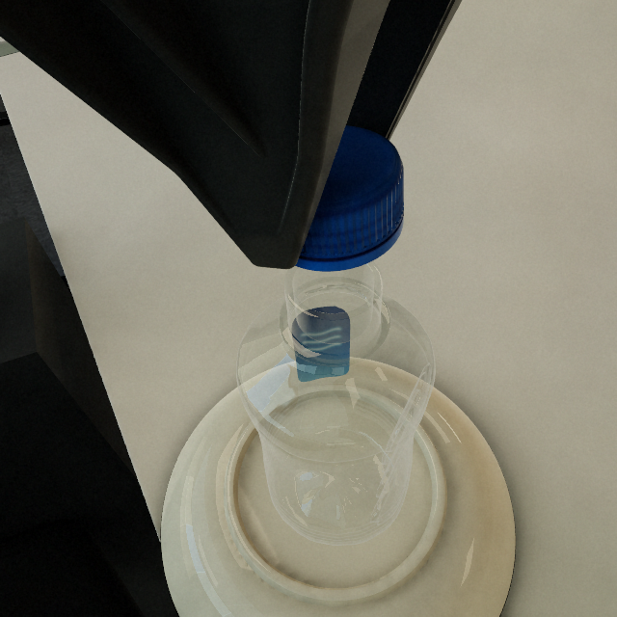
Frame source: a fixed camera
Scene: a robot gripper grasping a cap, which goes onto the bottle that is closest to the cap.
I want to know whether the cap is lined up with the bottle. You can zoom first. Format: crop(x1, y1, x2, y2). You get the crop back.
crop(200, 90, 460, 350)
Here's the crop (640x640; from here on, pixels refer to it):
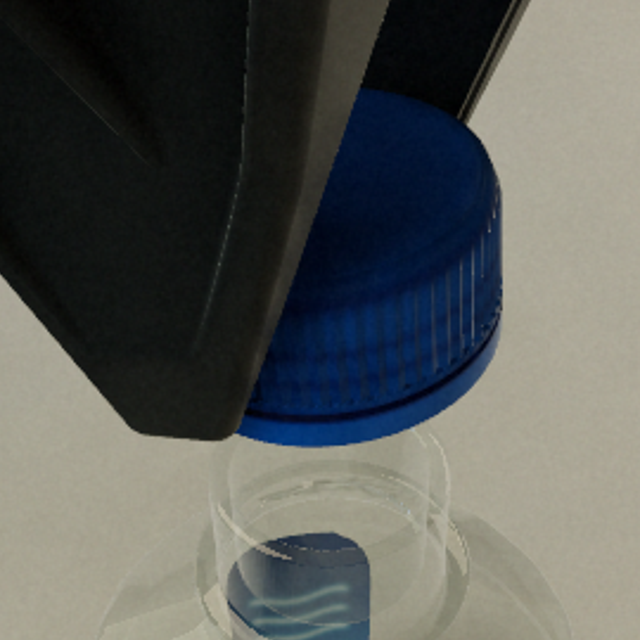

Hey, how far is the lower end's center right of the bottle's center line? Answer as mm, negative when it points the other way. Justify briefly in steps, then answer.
Lower end at (329, 328), bottle at (328, 470)
Gap along the axis ≈ 23.0 mm
Pushed straight on, it lands at (332, 489)
Its miss has a component of 3.2 px right
Scale that way ≈ 9.23 px/mm
Offset = 3.2 / 9.23 = 0.3 mm
Answer: +0.3

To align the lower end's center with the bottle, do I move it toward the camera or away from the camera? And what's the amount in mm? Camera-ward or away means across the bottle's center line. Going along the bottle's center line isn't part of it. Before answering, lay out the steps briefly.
Lower end at (329, 328), bottle at (328, 470)
Gap along the axis ≈ 23.0 mm
Pushed straight on, it lands at (332, 489)
Its miss has a component of 19.4 px toward the camera
Scale that way ≈ 6.9 px/mm
Offset = 19.4 / 6.9 = 2.8 mm
Answer: away, 2.8 mm

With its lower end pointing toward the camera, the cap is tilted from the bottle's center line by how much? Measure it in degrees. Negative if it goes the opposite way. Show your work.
Lower end at (329, 328)
10 mm back along its center line: (320, 240)
If it were straight, that would be at (327, 242)
The difference has a component of 2.6 px away from the camera
At about 7.17 px/mm, that's 2.6 / 7.17 = 0.4 mm
Its upper end leans asin(0.4 / 10) = 2° that way, so its lower end points toward the camera
Answer: +2

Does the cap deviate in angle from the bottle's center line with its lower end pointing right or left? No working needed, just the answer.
right

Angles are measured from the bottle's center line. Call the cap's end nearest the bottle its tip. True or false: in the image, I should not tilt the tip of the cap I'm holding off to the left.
False

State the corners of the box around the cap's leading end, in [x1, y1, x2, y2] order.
[161, 226, 500, 448]

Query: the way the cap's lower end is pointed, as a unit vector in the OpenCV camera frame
[0.12, 0.66, 0.75]

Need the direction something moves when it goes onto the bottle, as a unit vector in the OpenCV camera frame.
[0.05, 0.63, 0.77]

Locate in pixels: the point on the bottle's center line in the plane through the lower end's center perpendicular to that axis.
(325, 308)
